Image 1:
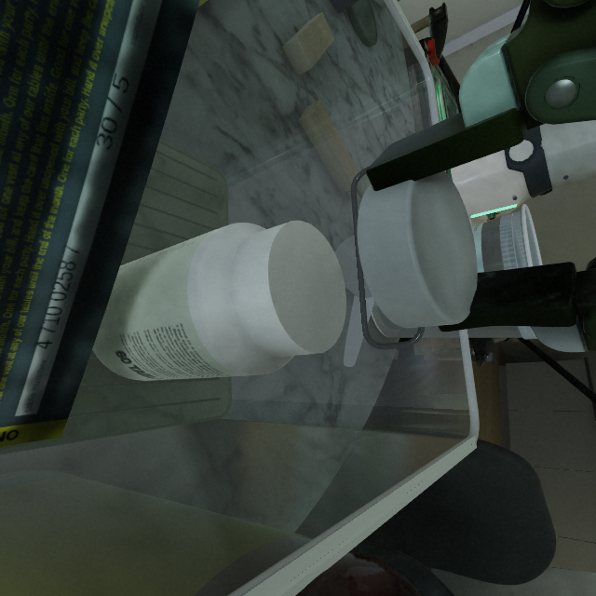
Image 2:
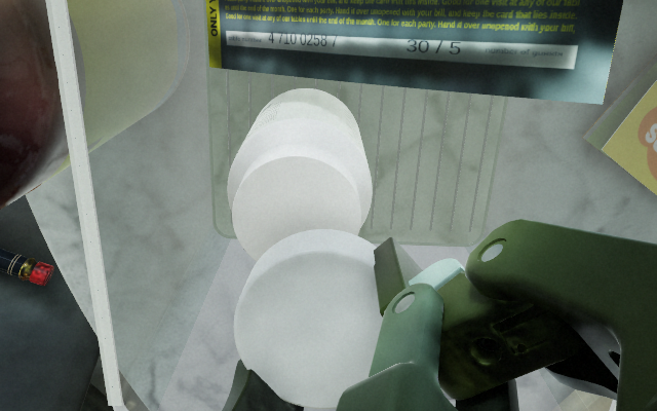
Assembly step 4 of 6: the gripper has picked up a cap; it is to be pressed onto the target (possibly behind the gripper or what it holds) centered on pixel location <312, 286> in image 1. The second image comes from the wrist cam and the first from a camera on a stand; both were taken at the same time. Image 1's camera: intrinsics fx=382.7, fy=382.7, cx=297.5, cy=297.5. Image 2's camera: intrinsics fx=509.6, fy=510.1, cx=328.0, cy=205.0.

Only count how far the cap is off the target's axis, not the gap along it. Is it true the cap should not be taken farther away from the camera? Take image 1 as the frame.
Yes
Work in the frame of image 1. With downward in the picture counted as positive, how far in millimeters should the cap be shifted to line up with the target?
+4.1 mm
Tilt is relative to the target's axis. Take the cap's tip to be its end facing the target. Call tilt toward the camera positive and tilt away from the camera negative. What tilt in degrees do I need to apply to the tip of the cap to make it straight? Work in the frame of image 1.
+7°
